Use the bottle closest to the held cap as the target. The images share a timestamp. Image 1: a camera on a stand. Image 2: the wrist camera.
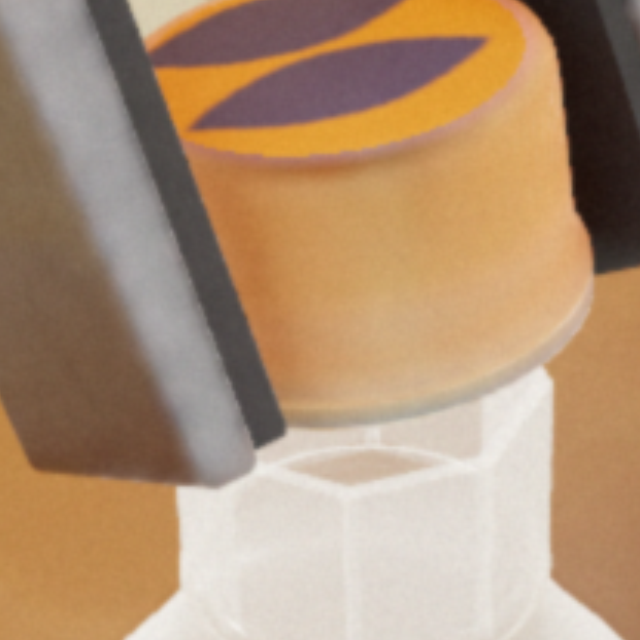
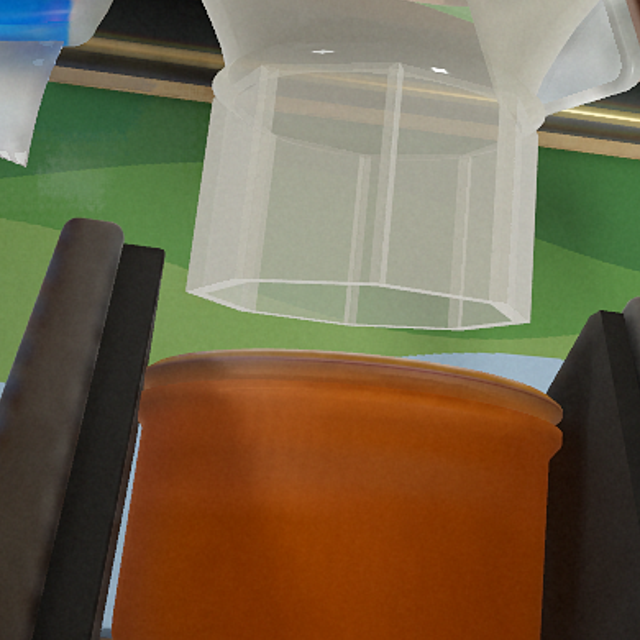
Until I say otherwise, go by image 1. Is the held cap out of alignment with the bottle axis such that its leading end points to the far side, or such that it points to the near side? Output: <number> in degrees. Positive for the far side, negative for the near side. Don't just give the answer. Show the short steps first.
Leading end at (360, 306)
10 mm back along its center line: (345, 186)
If it were straight, that would be at (356, 190)
The difference has a component of 5.2 px to the far side
At about 7.7 px/mm, that's 5.2 / 7.7 = 0.7 mm
Its tail end leans asin(0.7 / 10) = 4° that way, so its leading end points to the near side
=> -4
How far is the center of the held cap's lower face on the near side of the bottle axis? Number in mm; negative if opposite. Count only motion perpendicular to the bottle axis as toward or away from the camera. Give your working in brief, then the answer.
Image 1: leading end at (360, 306), bottle at (358, 378)
Image 2: leading end at (352, 392), bottle at (361, 309)
Let g be the gap along the axis, d the offset away from image 1's camera, and s the offset to the right in image 1
s ≈ 0.4 mm
In image 1 it looks 5.2 mm out along the axis: 0.81 g + 0.59 d = 5.2
In image 2 it looks 6.7 mm out along the axis: 0.99 g - 0.1 d + 0.09 s = 6.7
Solving: g = 6.7 mm, d = -0.4 mm
=> 0.4
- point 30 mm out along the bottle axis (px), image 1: (344, 21)
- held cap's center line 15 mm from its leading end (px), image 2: (332, 594)
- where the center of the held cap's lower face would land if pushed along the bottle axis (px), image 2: (360, 309)
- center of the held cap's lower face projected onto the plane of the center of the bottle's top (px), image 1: (363, 381)
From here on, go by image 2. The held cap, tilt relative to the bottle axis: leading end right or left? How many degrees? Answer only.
0°
